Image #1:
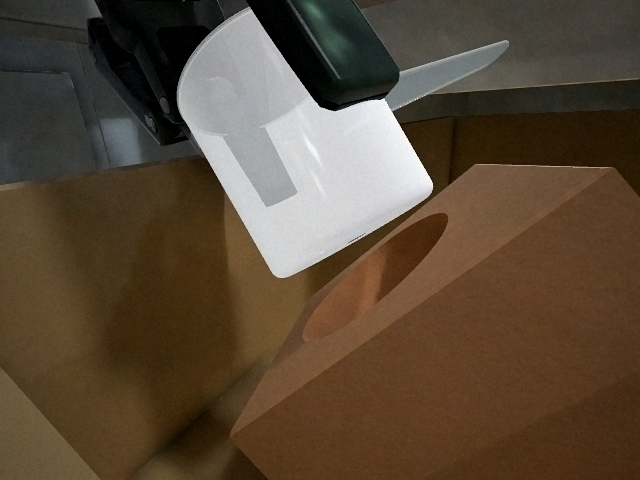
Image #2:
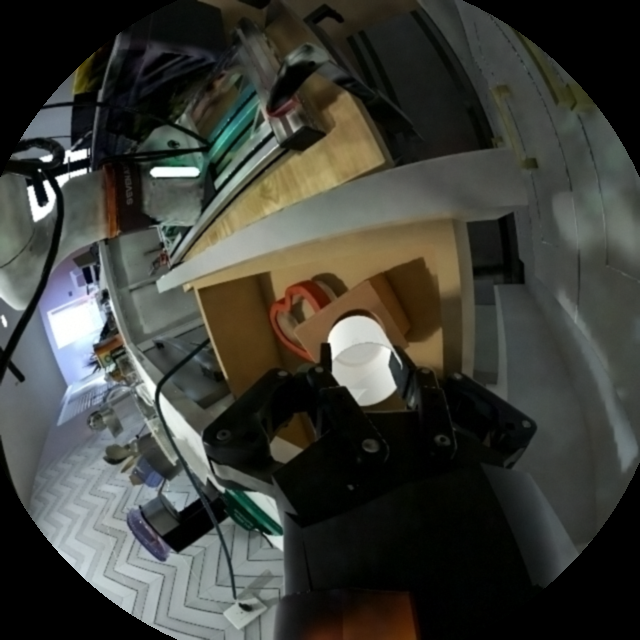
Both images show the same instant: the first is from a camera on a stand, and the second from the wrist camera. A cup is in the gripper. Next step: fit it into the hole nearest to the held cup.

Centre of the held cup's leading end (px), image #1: (356, 239)
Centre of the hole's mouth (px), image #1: (370, 273)
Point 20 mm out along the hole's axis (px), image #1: (319, 215)
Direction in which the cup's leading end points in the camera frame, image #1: [0.49, 0.87, -0.09]
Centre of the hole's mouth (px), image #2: (358, 337)
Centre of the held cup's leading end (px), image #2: (356, 341)
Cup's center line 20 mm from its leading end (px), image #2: (359, 354)
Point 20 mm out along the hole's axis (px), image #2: (363, 343)
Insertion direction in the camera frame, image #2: [-0.02, -0.13, 0.99]
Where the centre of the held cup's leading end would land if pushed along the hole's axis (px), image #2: (354, 339)
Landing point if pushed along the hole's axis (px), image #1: (380, 267)
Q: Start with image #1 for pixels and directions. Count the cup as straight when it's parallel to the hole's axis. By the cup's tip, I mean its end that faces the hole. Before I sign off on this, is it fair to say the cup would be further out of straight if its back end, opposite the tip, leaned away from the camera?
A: Yes
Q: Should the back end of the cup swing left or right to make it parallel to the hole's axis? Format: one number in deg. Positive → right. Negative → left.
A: -12
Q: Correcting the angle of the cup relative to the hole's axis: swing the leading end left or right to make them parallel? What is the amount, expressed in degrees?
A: Right, 12°
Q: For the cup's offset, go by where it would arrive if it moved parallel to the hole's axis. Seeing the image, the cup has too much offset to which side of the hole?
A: The right
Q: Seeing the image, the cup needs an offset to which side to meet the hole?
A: The left
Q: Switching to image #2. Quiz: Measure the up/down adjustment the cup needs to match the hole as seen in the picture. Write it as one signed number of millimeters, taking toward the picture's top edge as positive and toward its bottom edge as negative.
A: +1.0 mm
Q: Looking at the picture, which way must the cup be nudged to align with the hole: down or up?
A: Up
